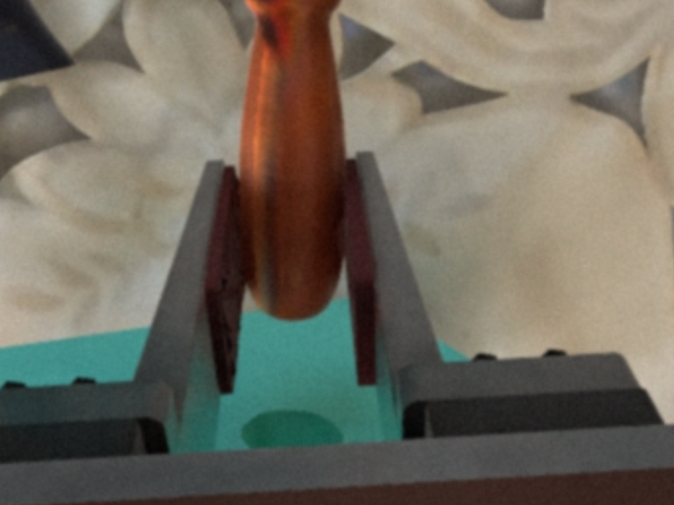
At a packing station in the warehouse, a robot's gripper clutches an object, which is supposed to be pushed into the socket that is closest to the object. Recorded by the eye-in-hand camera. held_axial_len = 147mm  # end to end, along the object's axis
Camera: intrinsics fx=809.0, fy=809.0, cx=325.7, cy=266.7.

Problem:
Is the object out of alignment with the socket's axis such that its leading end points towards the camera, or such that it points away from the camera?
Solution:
away

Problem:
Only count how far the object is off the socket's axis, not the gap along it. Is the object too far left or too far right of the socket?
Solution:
left

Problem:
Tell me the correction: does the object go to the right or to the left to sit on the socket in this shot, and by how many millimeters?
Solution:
To the right, 2.1 millimeters

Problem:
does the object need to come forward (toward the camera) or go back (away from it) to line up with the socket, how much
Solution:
back, 2.5 mm

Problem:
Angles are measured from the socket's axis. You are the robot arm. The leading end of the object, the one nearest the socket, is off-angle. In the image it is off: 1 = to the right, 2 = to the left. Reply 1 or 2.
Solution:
1

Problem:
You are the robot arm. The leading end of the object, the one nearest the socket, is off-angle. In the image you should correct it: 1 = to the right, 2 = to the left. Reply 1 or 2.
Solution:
2
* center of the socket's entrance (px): (292, 435)
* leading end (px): (292, 313)
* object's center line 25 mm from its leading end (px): (292, 193)

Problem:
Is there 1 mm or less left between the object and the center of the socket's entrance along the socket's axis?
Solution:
no
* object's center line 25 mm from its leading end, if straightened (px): (302, 190)
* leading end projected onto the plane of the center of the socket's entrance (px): (282, 440)
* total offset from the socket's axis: 3.3 mm
